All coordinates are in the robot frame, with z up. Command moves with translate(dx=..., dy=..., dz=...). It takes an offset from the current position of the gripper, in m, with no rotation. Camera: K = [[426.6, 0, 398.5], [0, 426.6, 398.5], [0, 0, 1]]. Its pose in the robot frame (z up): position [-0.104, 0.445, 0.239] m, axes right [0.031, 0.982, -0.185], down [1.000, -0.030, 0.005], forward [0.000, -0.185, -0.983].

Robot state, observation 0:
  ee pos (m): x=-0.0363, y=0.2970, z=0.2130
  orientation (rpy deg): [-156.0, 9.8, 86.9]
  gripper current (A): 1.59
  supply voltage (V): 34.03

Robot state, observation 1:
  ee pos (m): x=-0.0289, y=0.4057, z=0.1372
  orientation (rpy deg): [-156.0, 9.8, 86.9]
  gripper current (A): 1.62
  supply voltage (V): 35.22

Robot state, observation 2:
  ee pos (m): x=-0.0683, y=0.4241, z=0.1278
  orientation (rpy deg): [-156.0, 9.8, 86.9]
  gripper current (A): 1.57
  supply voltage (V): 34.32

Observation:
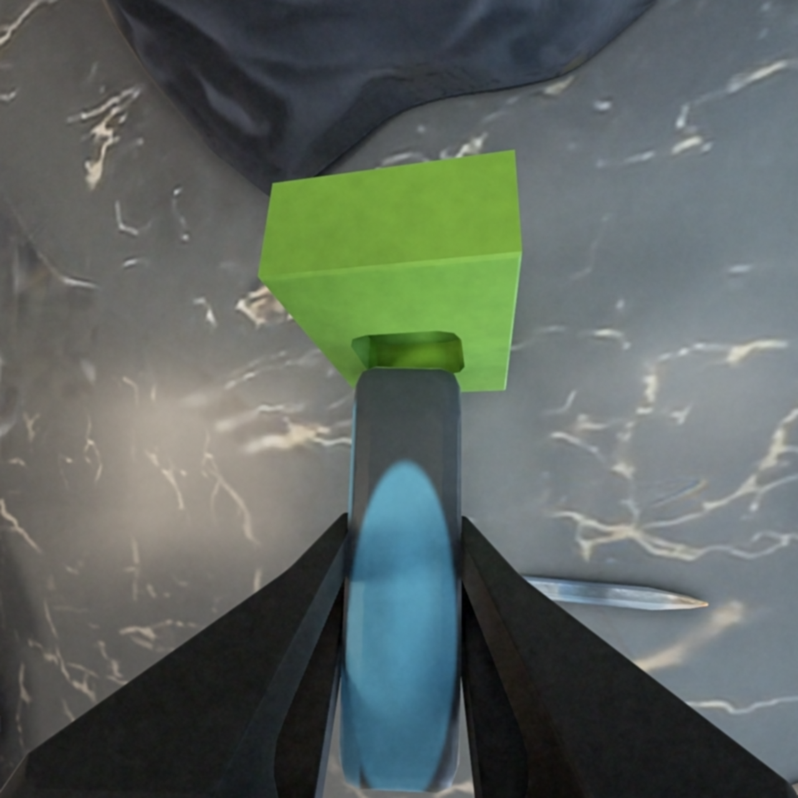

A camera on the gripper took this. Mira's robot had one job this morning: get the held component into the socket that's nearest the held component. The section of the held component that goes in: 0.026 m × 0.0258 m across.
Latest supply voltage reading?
34.32 V
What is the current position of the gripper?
x=-0.0683, y=0.4241, z=0.1278
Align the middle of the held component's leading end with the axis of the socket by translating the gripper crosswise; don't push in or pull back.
translate(dx=-0.0013, dy=0.0011, dz=0.0038)
